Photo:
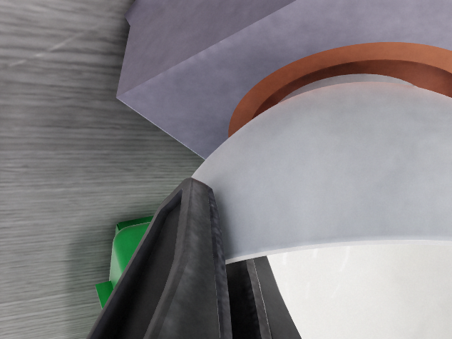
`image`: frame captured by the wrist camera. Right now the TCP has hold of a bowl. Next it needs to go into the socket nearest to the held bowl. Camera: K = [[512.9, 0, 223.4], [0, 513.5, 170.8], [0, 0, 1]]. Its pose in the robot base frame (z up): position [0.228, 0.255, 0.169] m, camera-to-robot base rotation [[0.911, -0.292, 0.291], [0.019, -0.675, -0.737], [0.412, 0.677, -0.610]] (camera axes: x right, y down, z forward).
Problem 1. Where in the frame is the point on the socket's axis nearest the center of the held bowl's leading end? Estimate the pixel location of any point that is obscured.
[360, 139]
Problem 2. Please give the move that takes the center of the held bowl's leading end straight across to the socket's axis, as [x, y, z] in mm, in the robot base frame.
[5.5, -6.3, 1.4]
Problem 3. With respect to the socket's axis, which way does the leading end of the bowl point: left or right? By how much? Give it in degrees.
1 deg right
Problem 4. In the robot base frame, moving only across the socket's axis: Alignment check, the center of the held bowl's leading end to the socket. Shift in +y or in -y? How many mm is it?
6.3 mm -y
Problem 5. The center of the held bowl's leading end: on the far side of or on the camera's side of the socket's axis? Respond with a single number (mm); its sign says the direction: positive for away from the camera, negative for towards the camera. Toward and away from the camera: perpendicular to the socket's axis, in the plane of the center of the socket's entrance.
-7.7
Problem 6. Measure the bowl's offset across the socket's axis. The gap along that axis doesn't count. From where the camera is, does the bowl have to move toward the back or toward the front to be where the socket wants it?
back
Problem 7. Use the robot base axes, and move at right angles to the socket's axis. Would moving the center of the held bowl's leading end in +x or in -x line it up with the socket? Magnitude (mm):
5.5 mm +x
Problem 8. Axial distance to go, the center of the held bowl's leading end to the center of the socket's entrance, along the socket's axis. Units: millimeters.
0.2 mm
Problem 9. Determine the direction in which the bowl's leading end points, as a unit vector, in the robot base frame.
[0.45, 0.21, -0.87]
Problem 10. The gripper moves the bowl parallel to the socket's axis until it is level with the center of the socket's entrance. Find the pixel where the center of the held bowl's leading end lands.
[348, 127]
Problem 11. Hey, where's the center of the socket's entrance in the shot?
[360, 138]
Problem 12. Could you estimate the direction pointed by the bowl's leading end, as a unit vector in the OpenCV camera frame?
[0.06, -0.86, 0.51]
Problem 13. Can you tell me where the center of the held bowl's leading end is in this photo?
[348, 127]
